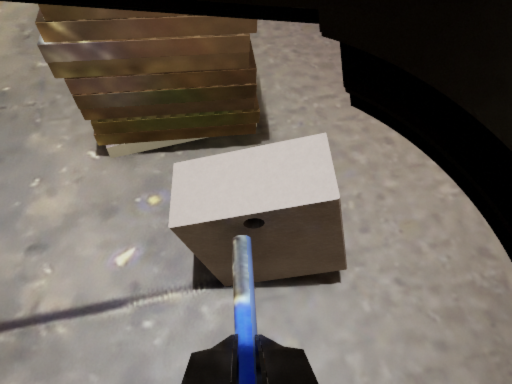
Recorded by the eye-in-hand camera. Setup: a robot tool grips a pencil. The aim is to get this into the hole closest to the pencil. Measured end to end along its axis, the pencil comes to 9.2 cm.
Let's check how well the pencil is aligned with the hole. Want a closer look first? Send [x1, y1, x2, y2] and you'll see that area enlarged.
[190, 190, 310, 310]
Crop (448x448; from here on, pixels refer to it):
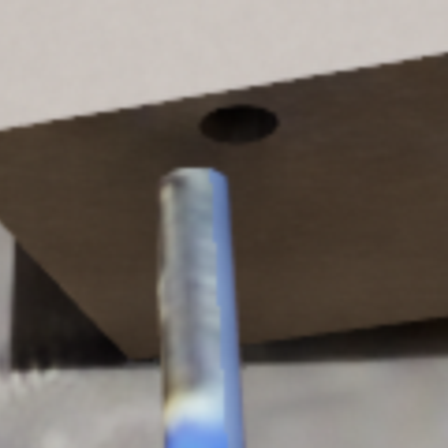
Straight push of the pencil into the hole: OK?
Not yet. Swing the pencil's tail end 3.2° further from the camera, pivoting on its leading end. Move the pencil 6 mm to the right and 5 mm nearer to the camera. Then slide it straight in.
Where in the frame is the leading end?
[191, 186]
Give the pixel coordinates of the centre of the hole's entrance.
[238, 125]
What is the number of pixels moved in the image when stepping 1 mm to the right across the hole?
8.8
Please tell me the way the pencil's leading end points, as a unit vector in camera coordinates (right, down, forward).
[-0.07, -0.80, 0.60]
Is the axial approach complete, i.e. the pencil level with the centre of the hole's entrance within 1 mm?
no
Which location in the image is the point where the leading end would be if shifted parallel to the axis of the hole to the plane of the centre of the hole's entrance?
[190, 146]
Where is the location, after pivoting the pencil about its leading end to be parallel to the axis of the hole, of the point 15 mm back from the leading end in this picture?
[196, 310]
